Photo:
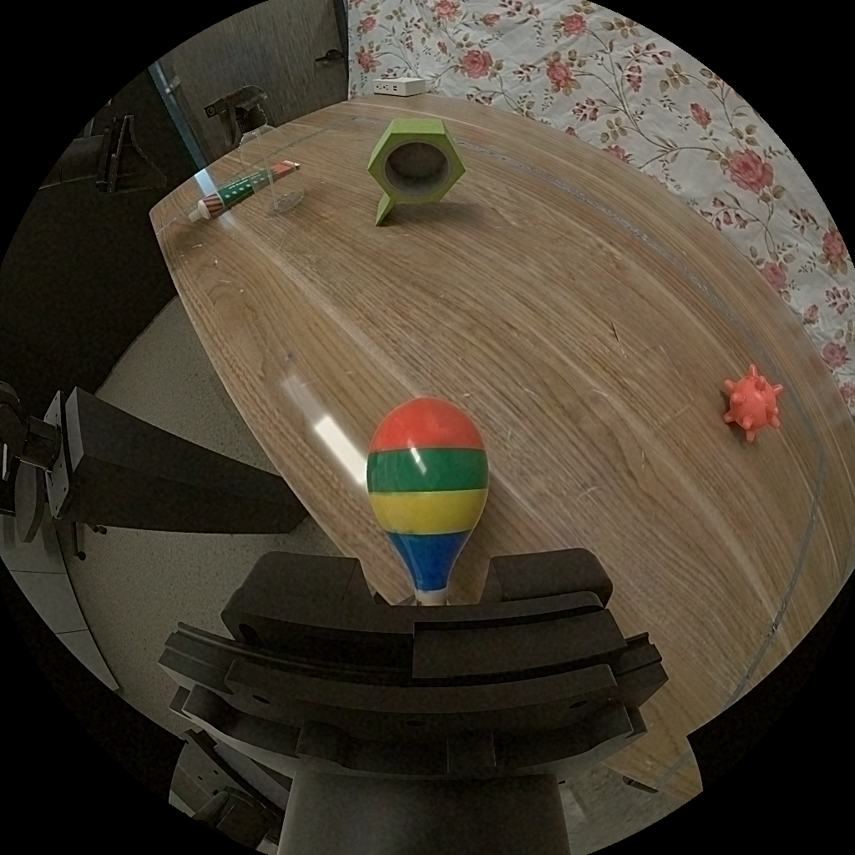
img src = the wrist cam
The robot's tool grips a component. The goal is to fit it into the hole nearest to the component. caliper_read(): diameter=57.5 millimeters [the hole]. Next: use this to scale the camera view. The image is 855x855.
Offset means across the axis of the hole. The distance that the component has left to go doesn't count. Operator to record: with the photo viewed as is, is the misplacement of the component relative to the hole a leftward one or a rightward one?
Rightward
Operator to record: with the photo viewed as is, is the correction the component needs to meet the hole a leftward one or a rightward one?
Leftward
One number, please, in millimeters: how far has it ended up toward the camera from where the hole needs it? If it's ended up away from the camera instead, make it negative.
-4.6 mm
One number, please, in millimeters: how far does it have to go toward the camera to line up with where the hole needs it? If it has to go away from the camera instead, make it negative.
+4.6 mm
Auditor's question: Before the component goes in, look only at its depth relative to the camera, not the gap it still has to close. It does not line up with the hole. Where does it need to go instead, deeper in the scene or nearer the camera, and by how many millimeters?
Nearer the camera, 4.6 mm
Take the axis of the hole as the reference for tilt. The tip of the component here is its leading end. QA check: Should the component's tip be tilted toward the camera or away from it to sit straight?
The tip should be tilted 7° away from the camera.
